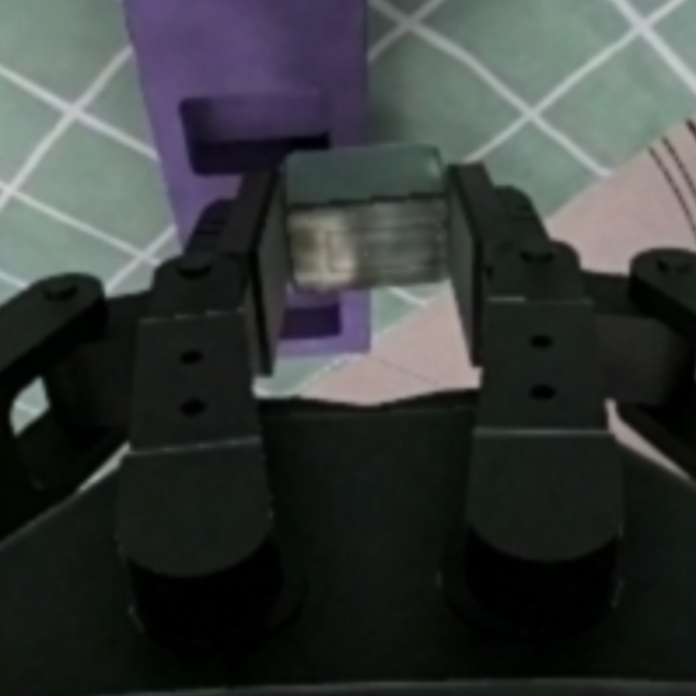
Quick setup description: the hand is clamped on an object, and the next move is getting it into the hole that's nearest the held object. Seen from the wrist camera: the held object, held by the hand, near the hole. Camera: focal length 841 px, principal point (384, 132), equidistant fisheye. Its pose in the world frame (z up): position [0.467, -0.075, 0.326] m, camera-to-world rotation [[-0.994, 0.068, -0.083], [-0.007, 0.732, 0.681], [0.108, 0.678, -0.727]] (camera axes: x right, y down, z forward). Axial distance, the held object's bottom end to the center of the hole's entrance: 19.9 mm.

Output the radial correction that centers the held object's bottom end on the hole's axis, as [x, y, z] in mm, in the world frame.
[21.5, 1.4, 0.0]
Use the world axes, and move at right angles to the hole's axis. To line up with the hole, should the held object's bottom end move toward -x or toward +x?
+x
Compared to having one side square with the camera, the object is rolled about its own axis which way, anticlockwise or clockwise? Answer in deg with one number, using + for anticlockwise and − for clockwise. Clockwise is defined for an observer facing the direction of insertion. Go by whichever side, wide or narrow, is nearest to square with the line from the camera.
-1
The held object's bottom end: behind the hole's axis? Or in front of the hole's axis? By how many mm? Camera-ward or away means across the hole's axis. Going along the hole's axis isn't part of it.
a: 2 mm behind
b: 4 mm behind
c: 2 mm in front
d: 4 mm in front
c
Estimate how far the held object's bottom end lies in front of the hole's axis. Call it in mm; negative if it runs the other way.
2
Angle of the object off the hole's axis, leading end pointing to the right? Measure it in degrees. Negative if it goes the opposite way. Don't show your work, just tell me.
2
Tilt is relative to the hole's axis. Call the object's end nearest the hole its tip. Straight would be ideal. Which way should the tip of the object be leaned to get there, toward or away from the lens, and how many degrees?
Toward the lens, 11°
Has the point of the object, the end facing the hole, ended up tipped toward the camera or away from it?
Away from it
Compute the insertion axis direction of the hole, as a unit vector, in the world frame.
[0.00, 0.00, -1.00]
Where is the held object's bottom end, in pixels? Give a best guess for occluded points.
(363, 189)
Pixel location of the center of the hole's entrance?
(257, 134)
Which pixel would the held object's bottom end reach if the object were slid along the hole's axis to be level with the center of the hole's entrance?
(355, 123)
